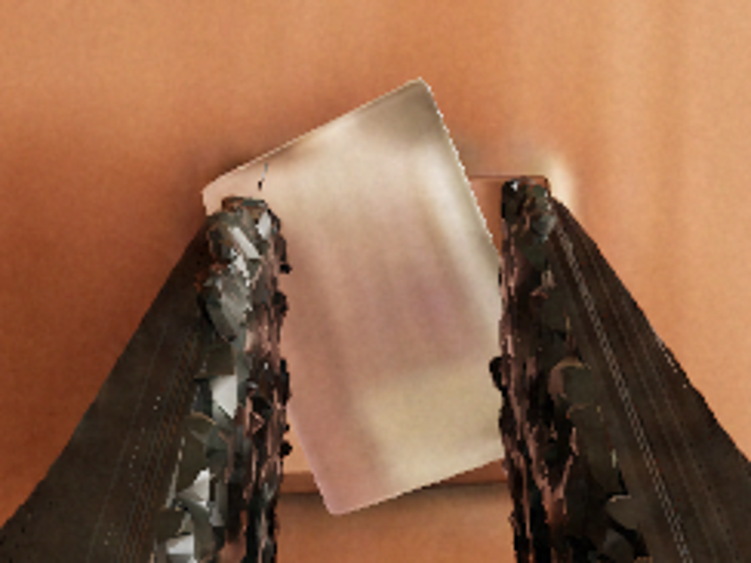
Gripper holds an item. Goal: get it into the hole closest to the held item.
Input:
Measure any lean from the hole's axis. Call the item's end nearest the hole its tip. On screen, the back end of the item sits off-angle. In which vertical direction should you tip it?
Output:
Up

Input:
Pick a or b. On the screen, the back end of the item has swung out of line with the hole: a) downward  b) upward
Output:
a

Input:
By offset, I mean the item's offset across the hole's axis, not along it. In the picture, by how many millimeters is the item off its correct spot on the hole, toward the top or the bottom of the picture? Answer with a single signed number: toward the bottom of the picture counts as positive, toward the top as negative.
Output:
-4.5 mm

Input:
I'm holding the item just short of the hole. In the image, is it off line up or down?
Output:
up
